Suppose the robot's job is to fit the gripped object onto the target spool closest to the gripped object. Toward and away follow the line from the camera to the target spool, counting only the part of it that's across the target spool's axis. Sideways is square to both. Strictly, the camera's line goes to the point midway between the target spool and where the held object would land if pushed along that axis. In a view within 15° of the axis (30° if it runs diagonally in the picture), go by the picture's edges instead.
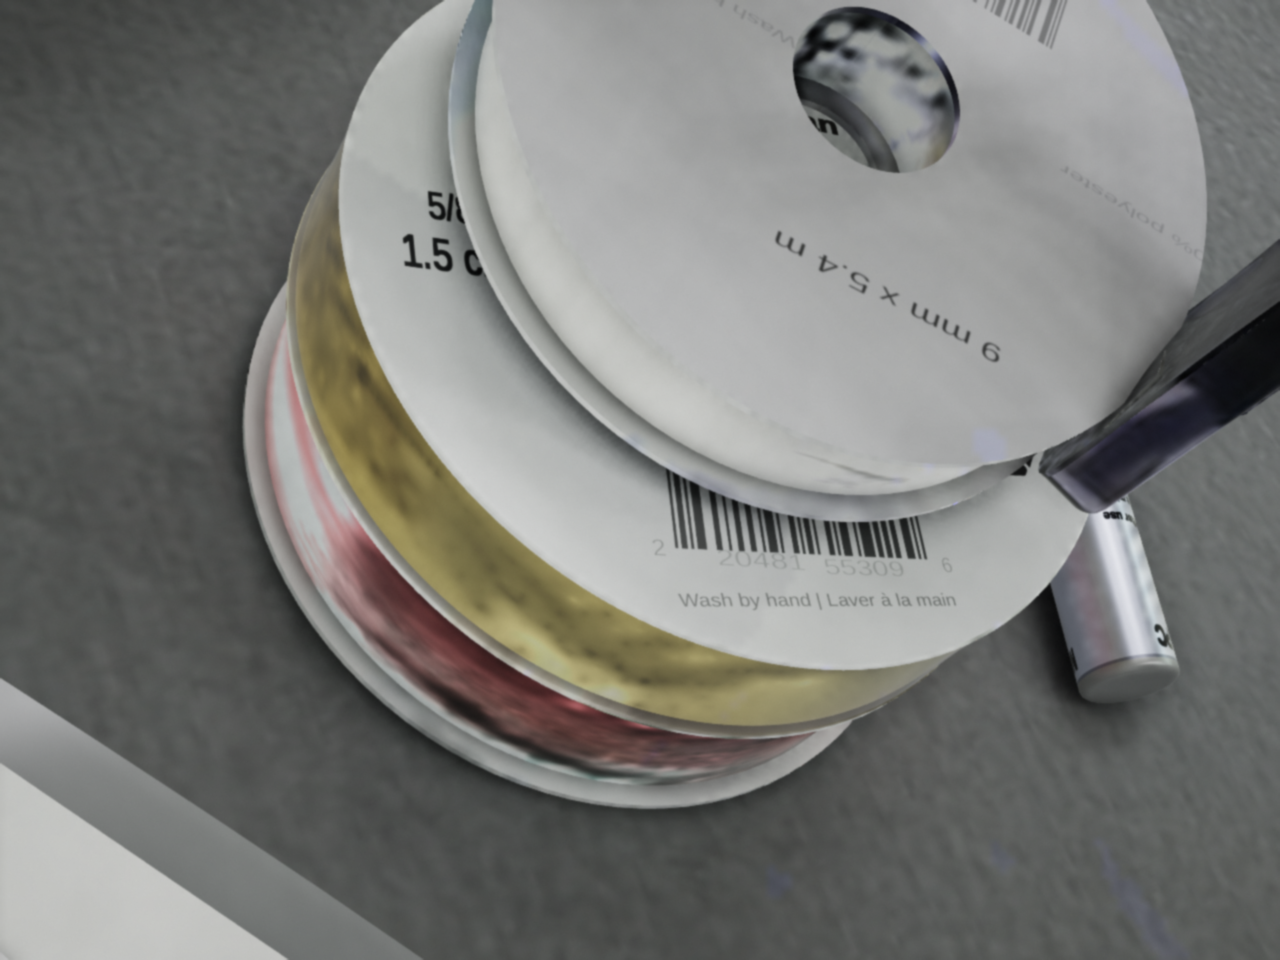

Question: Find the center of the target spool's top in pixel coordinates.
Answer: (753, 276)

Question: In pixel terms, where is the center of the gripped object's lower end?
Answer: (799, 177)

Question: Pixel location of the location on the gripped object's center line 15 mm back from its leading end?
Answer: (861, 108)

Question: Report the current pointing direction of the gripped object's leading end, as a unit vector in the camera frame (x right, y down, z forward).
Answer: [-0.36, 0.33, 0.87]

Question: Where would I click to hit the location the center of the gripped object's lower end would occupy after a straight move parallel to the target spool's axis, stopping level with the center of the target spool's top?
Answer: (749, 242)

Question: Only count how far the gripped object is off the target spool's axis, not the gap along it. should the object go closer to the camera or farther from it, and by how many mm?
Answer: closer to the camera, 4.2 mm

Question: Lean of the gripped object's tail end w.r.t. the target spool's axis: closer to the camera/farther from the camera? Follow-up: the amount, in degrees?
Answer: Closer, 10°
